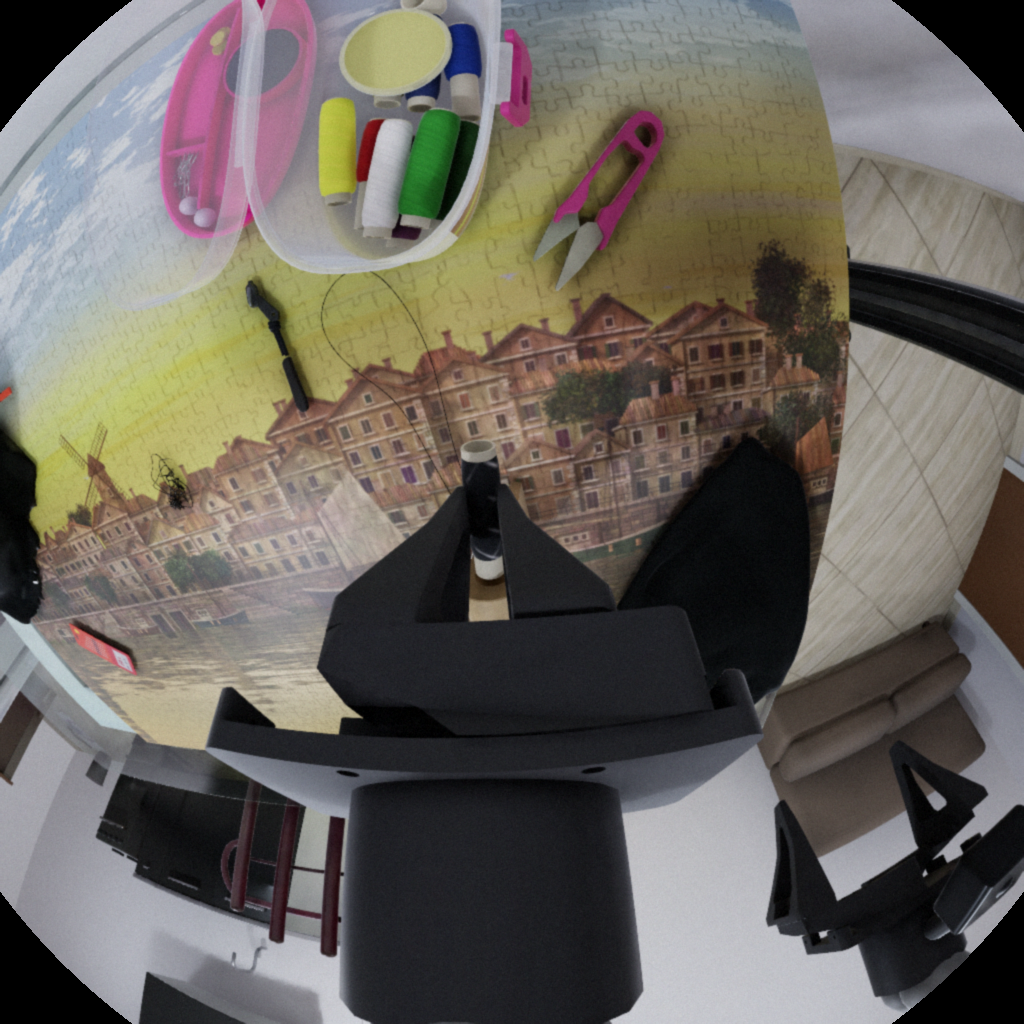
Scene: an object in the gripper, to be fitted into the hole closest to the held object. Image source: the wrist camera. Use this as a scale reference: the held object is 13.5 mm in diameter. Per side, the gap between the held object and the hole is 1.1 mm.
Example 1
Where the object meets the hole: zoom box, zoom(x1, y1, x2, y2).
zoom(370, 410, 570, 610)
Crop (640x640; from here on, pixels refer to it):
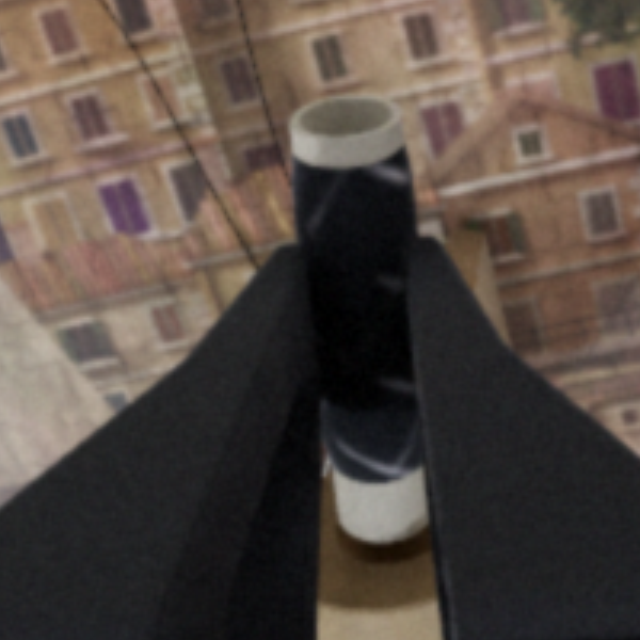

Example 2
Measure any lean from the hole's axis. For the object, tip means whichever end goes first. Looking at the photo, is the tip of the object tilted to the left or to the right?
To the left.

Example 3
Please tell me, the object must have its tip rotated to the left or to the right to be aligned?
To the right.

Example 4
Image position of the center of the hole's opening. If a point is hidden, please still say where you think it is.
(397, 521)

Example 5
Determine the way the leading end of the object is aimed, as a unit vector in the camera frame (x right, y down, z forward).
[0.05, 0.85, 0.53]

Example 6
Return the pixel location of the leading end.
(386, 511)

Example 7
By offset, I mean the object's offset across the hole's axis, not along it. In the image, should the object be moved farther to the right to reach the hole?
Yes

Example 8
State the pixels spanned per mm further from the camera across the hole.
5.0

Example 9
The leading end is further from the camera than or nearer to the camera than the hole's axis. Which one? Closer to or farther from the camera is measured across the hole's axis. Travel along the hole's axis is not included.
nearer

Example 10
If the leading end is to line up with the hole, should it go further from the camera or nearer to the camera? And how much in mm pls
1.8 mm further

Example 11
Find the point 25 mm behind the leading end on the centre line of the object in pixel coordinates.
(368, 339)

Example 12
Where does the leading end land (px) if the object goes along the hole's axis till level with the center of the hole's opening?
(392, 532)

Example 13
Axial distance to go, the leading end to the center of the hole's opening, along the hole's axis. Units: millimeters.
3.4 mm

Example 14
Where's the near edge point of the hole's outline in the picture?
(409, 559)
